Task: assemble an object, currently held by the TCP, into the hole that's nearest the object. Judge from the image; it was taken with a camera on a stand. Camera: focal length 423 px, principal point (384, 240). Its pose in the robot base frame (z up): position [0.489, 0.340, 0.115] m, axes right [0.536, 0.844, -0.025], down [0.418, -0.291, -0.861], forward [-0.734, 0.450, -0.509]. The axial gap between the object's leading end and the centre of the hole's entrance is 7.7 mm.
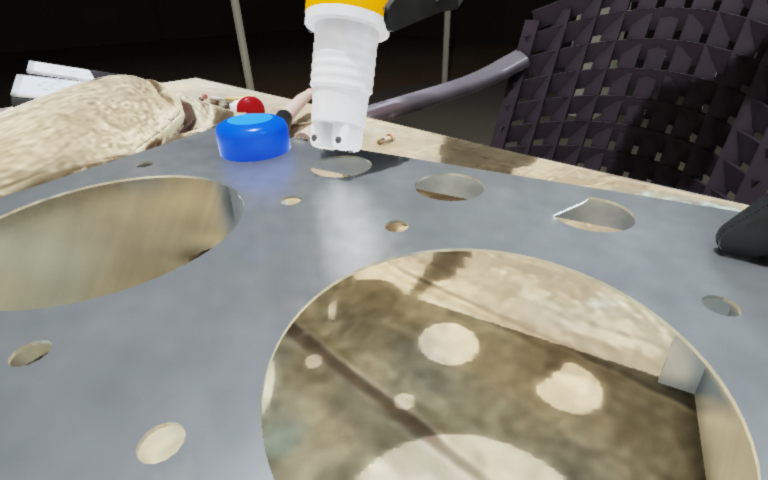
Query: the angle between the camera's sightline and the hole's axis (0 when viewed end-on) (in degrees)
70
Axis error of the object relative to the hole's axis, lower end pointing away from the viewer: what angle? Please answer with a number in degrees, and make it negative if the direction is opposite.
-20
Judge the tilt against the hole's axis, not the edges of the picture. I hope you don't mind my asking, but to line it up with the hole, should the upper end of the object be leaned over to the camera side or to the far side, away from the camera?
Camera side
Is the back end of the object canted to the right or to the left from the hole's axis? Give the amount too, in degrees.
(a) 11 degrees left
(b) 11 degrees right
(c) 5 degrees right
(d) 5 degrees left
b
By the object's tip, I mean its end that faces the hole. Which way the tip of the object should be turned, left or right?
It should be turned to the right.
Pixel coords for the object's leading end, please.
(335, 150)
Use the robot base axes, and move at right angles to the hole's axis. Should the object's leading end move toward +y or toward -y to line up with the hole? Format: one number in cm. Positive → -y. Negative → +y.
-0.41
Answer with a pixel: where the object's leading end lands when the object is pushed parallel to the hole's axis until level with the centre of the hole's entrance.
(337, 172)
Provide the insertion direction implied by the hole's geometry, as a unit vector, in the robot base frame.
[0.00, 0.00, -1.00]
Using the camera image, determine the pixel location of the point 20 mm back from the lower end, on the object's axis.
(341, 88)
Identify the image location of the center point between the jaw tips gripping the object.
(344, 18)
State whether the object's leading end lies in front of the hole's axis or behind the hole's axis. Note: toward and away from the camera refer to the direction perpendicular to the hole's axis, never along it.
In front
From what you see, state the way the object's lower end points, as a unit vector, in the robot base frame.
[0.23, -0.31, -0.92]
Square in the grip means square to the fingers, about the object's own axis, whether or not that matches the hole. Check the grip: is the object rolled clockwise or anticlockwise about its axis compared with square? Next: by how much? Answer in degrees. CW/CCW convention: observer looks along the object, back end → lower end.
2 degrees clockwise
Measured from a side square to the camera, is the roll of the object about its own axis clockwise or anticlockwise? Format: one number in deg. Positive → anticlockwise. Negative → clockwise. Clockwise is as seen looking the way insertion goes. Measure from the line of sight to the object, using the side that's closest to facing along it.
-33
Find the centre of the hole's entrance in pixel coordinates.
(341, 165)
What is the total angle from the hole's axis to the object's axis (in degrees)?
23
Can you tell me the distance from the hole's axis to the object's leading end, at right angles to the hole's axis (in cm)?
0.64
